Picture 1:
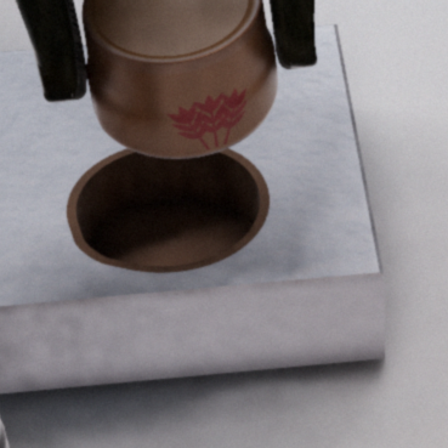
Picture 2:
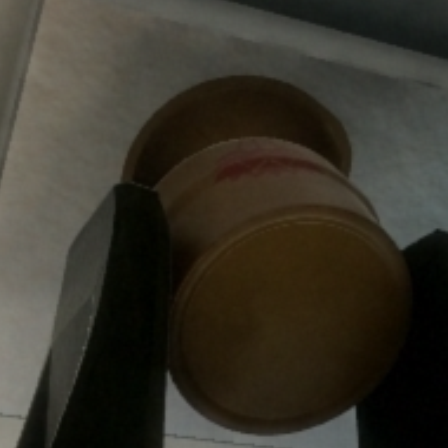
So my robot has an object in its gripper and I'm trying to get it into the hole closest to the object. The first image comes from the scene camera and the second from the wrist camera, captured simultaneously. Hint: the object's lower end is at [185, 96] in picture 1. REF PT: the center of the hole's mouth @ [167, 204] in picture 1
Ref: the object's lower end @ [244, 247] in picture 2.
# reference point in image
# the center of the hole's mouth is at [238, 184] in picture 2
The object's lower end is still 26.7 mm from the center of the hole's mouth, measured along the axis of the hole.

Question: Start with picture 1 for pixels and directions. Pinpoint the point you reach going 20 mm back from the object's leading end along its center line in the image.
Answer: [172, 12]

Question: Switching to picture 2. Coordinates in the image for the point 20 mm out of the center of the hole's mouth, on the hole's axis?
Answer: [263, 243]

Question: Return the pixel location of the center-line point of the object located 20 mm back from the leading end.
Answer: [288, 317]

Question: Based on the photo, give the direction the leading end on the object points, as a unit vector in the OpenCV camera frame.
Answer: [-0.29, -0.37, 0.88]

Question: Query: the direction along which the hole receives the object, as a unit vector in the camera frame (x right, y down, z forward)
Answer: [-0.21, -0.43, 0.88]

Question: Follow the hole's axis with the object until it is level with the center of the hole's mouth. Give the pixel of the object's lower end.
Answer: [213, 167]

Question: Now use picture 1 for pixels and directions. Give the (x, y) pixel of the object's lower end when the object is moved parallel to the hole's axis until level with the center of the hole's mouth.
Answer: [194, 209]

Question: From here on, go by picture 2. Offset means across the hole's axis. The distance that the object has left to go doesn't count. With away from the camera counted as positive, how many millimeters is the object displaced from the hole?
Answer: -5 mm

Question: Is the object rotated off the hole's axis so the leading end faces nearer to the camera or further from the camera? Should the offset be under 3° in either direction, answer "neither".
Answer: neither

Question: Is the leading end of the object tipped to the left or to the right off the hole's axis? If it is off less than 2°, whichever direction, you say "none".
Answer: left

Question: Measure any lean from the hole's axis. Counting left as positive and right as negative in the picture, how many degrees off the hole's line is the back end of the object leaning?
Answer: -5.5°
